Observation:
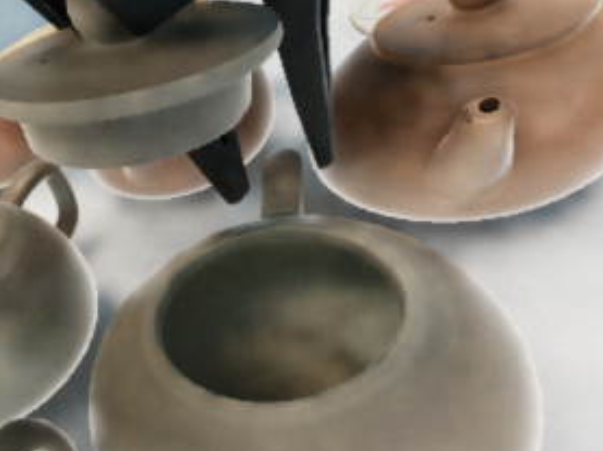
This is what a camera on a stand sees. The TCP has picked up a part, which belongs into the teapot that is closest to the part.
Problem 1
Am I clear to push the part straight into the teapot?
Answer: No. Tilt the part's back end 7 degrees to the left and 2 degrees toward the viewer, pivoting on its lower end. Shift the part 14 mm to the right and 20 mm toward the viewer. Then slide it straight in.
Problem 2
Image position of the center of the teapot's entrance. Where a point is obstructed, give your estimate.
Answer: [267, 301]
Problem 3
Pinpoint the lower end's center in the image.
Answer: [136, 116]
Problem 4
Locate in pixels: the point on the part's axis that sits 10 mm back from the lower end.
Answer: [124, 47]
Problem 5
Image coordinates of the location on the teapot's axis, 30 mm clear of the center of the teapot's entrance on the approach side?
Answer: [245, 137]
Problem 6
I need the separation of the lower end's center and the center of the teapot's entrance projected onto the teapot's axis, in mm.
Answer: 29 mm
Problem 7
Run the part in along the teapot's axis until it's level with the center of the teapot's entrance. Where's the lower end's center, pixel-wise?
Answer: [177, 250]
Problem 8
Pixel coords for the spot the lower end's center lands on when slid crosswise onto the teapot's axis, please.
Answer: [246, 146]
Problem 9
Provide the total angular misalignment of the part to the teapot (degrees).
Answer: 8 degrees
